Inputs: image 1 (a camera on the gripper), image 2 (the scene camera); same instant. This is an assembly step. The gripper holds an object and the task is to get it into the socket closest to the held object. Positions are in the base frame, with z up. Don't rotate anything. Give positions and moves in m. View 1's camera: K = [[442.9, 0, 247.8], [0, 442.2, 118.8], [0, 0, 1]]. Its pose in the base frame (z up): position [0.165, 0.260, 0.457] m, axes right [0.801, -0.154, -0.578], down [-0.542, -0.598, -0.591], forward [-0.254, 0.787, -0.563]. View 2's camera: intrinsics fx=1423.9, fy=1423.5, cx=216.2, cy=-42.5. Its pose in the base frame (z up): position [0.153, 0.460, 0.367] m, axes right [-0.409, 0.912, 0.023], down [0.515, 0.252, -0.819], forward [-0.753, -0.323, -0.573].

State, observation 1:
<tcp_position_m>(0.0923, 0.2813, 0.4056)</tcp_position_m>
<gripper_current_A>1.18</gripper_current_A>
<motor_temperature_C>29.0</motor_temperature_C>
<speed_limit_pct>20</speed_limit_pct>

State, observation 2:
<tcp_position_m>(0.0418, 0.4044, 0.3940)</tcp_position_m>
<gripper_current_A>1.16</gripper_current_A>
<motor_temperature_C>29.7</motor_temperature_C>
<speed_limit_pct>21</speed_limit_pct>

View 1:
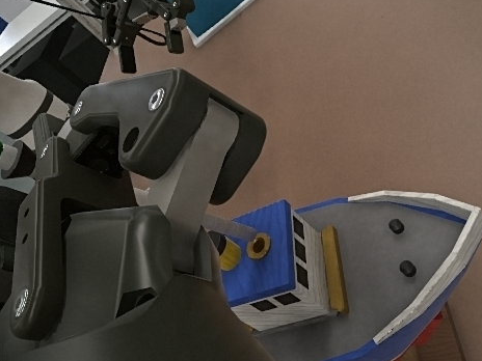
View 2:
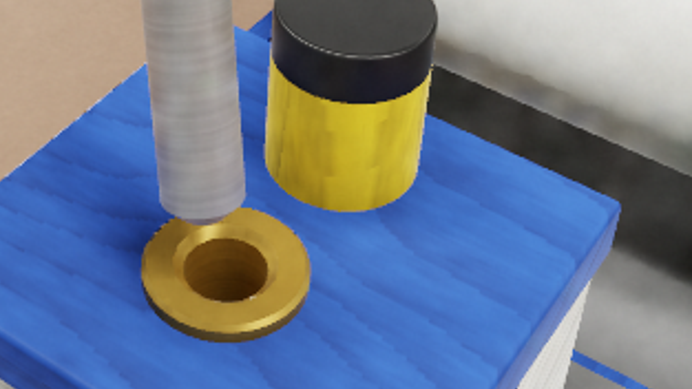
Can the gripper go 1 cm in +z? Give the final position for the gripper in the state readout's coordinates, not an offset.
(0.0418, 0.4044, 0.4040)
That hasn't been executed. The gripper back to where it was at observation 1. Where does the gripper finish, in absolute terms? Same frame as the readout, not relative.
(0.0923, 0.2813, 0.4056)
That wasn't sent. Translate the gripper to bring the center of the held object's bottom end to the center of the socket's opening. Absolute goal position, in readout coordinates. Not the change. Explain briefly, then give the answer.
Now at (0.0418, 0.4044, 0.3940)
Move by (-0.0041, 0.0007, -0.0104)
x: 0.0418 - 0.0041 = 0.0377
y: 0.4044 + 0.0007 = 0.4051
z: 0.3940 - 0.0104 = 0.3836
So: (0.0377, 0.4051, 0.3836)
